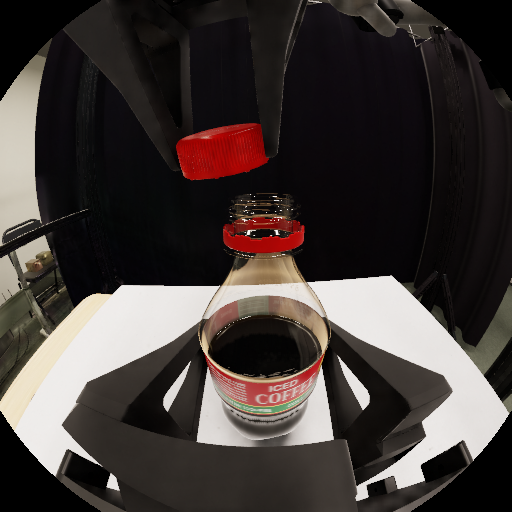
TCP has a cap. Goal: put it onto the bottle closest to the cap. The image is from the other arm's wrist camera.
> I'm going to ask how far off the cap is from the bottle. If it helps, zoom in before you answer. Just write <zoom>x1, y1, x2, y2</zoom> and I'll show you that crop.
<zoom>110, 70, 340, 300</zoom>
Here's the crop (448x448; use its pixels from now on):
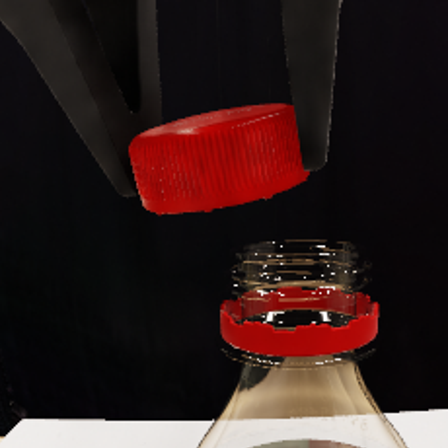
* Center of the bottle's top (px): (297, 245)
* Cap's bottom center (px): (225, 184)
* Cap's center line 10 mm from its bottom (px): (215, 130)
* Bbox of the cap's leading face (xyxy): [144, 162, 310, 216]
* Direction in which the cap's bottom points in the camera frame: [0.13, 0.74, 0.66]
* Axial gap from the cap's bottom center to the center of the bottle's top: 1.18 cm
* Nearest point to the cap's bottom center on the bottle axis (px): (296, 181)
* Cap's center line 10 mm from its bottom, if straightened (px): (223, 130)
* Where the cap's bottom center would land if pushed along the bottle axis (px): (229, 248)
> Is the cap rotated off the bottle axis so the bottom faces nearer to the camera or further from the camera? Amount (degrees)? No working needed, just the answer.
18° further
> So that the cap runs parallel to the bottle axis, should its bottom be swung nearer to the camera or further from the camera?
Nearer
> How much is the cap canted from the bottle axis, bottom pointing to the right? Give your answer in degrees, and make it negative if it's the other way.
7
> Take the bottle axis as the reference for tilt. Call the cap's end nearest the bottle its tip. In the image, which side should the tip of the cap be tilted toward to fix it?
Left
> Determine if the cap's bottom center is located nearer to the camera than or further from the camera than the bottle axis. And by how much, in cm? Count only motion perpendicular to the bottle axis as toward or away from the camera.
Hard to tell from this view: probably between 0.80 cm nearer and 0.30 cm further. A closer look or another angle would help.
